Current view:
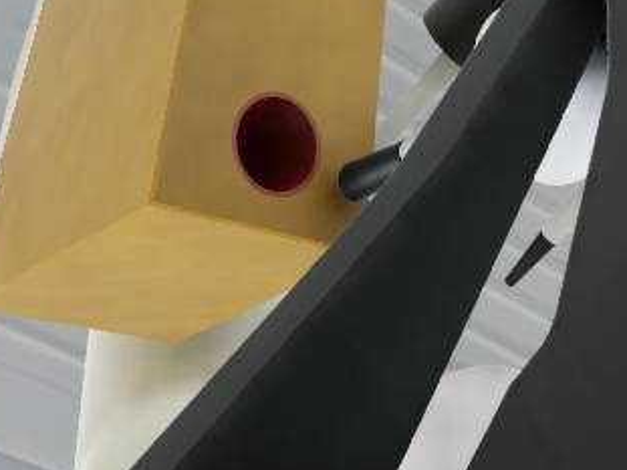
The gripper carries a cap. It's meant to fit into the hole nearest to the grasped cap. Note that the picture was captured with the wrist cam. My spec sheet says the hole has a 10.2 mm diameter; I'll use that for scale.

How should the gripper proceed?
Shift the cap 0.008 m toward the top of the picture and 0.006 m nearer to the camera. Then push it straight in.

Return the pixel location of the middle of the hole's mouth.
(277, 143)

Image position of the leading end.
(354, 181)

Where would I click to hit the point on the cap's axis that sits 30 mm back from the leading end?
(535, 93)

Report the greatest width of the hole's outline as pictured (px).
96 px

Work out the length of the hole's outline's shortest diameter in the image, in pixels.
79 px

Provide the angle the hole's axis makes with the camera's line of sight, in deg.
39°

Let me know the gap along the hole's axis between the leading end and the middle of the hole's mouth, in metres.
0.002 m

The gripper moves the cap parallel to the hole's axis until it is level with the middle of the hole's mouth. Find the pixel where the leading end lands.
(344, 187)

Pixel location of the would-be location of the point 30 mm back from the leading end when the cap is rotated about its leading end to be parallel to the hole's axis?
(540, 89)
